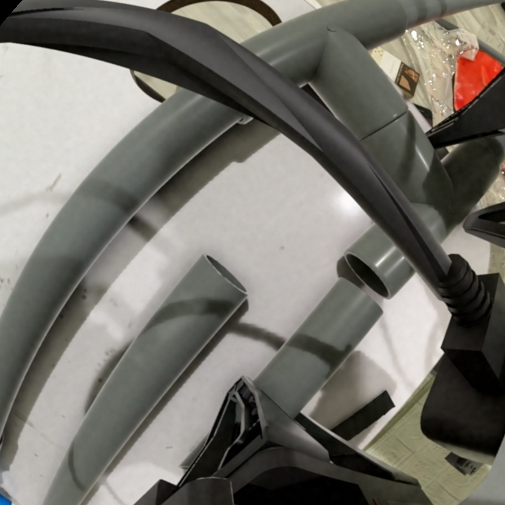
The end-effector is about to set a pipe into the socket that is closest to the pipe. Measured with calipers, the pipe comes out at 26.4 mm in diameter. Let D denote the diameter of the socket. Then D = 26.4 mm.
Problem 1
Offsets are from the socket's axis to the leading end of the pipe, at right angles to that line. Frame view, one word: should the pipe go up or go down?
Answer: up

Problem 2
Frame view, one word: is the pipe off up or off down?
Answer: down

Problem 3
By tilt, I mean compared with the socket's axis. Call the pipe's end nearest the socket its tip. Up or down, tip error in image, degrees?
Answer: Up 7°

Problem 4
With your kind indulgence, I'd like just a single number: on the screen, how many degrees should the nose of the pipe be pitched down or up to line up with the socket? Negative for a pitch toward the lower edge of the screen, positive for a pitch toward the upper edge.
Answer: -7°

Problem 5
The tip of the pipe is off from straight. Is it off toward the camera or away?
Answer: toward
